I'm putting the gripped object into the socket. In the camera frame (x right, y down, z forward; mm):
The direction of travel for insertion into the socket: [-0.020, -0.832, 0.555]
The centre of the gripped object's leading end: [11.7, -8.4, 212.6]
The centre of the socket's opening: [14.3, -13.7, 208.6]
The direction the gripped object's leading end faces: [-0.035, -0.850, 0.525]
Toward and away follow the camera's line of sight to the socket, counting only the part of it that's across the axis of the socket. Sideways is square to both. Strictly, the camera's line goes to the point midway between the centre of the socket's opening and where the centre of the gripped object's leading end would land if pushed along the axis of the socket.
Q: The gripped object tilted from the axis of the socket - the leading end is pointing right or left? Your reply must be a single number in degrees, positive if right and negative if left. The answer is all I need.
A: -0.7
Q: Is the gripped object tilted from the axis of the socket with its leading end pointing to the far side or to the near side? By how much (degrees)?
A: 2.0° to the near side
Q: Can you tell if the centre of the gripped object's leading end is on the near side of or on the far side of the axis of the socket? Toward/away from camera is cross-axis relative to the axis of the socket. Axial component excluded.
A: Far side
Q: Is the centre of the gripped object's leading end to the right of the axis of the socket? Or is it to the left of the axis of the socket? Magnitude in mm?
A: 3.2 mm left
